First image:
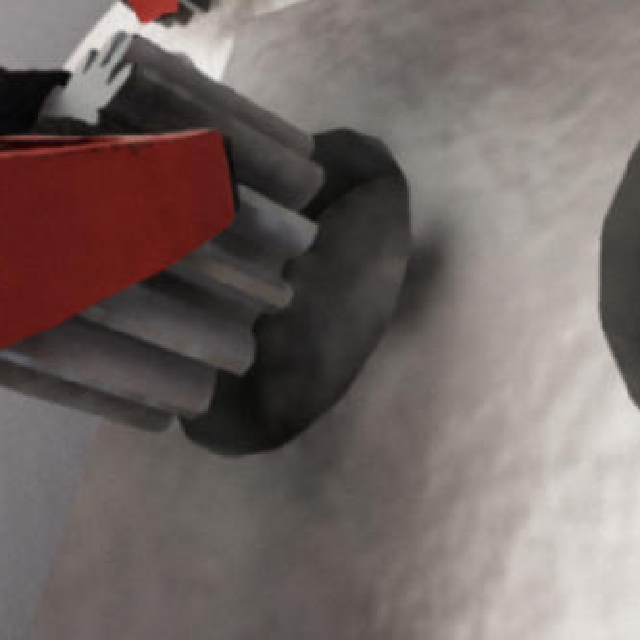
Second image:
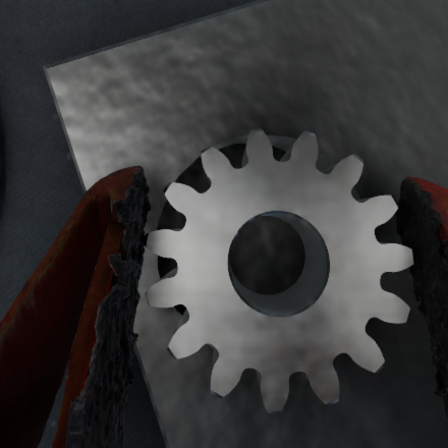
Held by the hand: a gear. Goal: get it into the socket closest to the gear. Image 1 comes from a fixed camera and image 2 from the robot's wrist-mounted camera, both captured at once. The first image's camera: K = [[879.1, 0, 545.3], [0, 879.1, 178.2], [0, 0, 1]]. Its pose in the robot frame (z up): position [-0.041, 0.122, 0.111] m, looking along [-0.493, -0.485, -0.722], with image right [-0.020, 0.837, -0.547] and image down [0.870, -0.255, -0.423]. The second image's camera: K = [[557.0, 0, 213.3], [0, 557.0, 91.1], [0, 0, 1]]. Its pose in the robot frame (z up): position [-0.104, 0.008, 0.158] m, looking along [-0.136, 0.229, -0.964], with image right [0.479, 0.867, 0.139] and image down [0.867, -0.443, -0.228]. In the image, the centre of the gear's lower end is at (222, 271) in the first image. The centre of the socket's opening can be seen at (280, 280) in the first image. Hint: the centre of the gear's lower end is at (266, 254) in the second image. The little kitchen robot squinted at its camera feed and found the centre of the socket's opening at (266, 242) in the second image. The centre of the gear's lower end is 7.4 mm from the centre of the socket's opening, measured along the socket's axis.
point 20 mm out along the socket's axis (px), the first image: (152, 224)
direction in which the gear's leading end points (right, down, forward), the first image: [0.65, 0.45, 0.61]
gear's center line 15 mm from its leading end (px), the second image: (273, 258)
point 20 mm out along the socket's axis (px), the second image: (292, 246)
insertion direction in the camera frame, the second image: [-0.14, 0.23, 0.96]
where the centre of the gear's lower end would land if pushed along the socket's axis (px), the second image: (258, 252)
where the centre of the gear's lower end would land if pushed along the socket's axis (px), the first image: (266, 290)

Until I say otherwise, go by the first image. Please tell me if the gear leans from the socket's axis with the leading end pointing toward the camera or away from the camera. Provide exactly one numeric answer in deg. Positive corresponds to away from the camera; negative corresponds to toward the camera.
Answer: -9

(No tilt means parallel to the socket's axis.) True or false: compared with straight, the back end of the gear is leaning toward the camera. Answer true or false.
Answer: false

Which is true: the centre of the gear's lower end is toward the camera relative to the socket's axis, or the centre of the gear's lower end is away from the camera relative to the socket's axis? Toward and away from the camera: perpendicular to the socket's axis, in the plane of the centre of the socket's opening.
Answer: away

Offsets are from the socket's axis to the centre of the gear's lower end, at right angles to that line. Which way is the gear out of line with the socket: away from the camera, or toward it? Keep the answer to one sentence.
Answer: It is out of line away from the camera.
